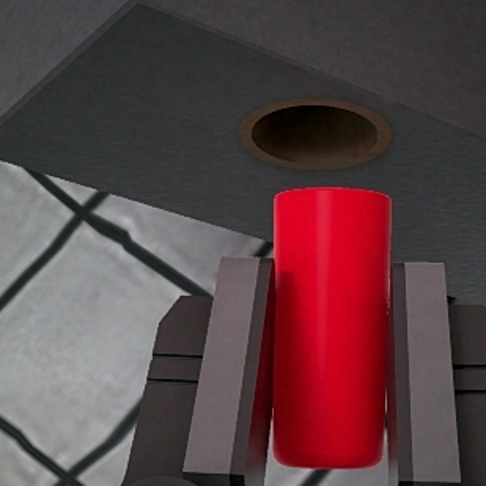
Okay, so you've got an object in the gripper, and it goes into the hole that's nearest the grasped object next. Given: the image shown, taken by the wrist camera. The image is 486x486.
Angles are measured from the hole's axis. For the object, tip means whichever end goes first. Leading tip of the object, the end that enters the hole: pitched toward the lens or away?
Toward the lens

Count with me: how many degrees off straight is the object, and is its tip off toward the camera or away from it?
14.9 degrees, toward the camera.

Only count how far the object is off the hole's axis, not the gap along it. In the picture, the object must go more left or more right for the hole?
More left

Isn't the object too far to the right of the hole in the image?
Yes

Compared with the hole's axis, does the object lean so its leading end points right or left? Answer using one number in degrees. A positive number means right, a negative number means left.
+0.1

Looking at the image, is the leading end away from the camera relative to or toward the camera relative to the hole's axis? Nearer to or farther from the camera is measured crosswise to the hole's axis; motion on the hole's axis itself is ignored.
toward

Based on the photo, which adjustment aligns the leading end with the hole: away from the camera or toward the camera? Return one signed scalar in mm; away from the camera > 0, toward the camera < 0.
+10.1
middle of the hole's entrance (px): (314, 136)
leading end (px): (332, 197)
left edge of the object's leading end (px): (274, 196)
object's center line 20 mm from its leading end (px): (330, 342)
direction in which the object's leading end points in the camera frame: [0.02, -0.99, 0.14]
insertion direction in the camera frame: [0.02, -0.92, 0.39]
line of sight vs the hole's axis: 62.3°

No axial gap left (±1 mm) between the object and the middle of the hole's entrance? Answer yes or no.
no
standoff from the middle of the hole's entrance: 14.8 mm
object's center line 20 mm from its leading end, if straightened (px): (330, 335)
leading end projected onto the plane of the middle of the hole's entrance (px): (334, 103)
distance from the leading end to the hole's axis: 10.5 mm
